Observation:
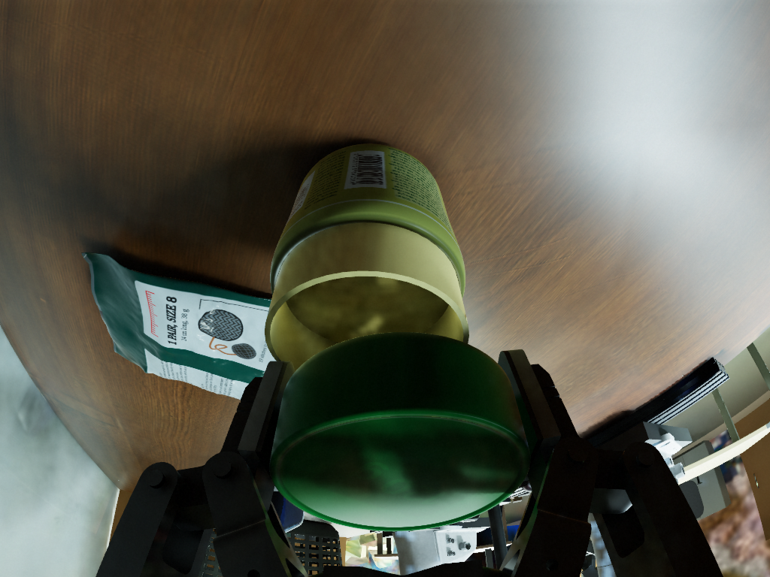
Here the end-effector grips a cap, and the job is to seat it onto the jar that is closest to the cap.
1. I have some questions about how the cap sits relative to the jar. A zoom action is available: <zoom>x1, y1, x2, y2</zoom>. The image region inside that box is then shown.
<zoom>170, 187, 560, 577</zoom>
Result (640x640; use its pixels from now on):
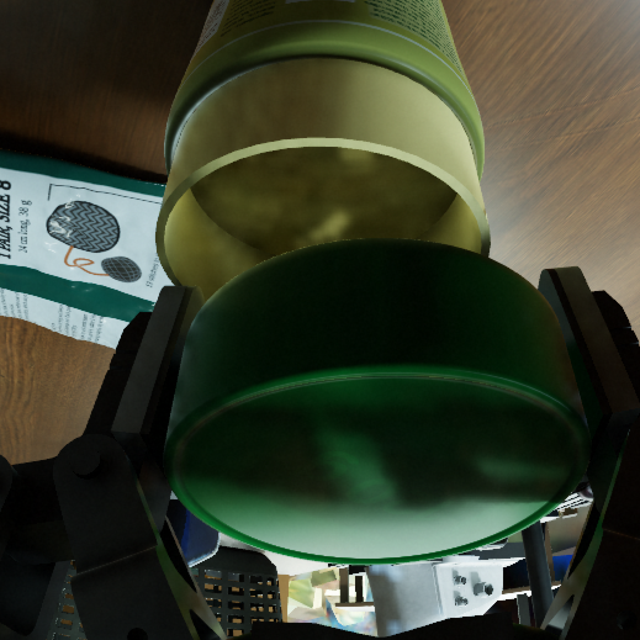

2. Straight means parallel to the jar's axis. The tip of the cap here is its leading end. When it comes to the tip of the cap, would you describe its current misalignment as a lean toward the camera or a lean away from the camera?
Away

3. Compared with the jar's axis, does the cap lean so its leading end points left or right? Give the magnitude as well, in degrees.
1° right

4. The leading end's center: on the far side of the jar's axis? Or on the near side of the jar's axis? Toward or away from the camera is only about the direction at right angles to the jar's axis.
far side

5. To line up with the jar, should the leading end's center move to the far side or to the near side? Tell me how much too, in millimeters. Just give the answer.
11.1 mm to the near side
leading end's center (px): [374, 385]
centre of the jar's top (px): [322, 263]
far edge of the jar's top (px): [328, 343]
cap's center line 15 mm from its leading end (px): [377, 456]
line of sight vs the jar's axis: 54°
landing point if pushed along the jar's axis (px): [370, 295]
